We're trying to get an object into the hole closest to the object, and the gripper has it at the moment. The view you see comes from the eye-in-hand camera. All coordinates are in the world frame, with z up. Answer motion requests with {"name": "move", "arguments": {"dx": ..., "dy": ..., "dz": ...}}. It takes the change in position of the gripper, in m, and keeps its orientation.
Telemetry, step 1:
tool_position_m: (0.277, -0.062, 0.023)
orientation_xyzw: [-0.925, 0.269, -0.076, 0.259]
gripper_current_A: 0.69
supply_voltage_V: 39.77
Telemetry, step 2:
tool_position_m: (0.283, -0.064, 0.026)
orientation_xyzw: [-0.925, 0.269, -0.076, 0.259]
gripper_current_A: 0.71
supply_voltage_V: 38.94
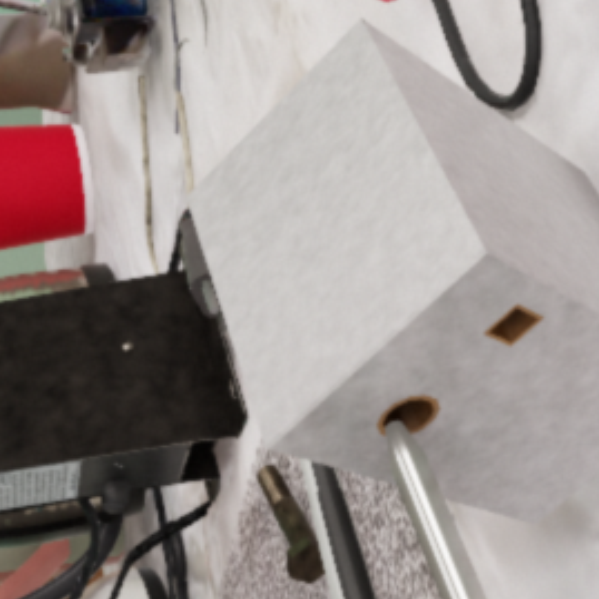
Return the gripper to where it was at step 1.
{"name": "move", "arguments": {"dx": -0.006, "dy": 0.002, "dz": -0.003}}
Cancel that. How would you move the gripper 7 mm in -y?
{"name": "move", "arguments": {"dx": 0.000, "dy": -0.007, "dz": 0.000}}
